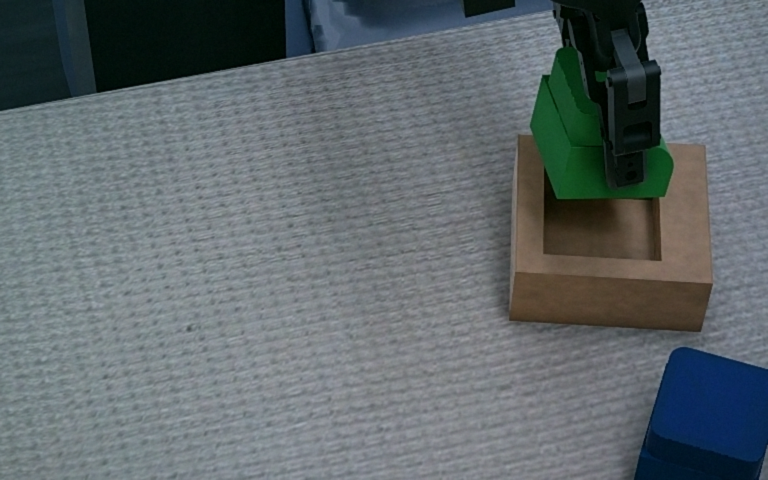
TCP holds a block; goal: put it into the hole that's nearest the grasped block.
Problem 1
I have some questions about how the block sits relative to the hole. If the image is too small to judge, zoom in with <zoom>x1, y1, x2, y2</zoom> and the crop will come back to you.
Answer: <zoom>430, 90, 720, 380</zoom>
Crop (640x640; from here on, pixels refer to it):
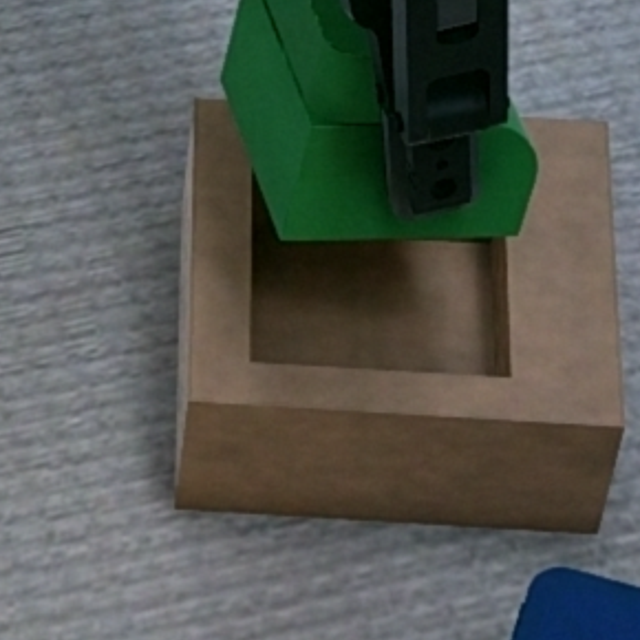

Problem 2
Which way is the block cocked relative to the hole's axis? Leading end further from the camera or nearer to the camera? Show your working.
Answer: Leading end at [367, 156]
10 mm back along its center line: [375, 126]
If it were straight, that would be at [371, 130]
The difference has a component of 5.7 px further from the camera
At about 2.99 px/mm, that's 5.7 / 2.99 = 1.9 mm
Its upper end leans asin(1.9 / 10) = 11° that way, so its leading end points nearer to the camera
Answer: nearer

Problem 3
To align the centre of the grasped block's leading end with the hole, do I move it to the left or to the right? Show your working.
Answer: Leading end at [367, 156], hole at [379, 268]
Gap along the axis ≈ 36.0 mm
Pushed straight in, it lands at [352, 246]
Its miss has a component of 30.3 px to the left
Scale that way ≈ 3.88 px/mm
Offset = 30.3 / 3.88 = 7.8 mm
Answer: right

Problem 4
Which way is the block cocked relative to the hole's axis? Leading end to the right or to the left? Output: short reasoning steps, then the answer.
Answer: Leading end at [367, 156]
10 mm back along its center line: [375, 126]
If it were straight, that would be at [371, 130]
The difference has a component of 3.6 px to the right
At about 4.0 px/mm, that's 3.6 / 4.0 = 0.9 mm
Its upper end leans asin(0.9 / 10) = 5° that way, so its leading end points to the left
Answer: left

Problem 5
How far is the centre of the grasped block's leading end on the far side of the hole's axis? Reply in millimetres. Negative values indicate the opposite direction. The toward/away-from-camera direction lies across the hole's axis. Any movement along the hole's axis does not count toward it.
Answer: 5.9

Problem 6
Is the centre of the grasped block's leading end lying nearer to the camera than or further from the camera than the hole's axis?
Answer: further

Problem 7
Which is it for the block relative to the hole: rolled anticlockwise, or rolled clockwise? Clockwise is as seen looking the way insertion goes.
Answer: anticlockwise
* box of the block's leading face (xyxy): [219, 76, 518, 240]
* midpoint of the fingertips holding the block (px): [395, 110]
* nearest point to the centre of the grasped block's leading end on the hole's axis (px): [394, 178]
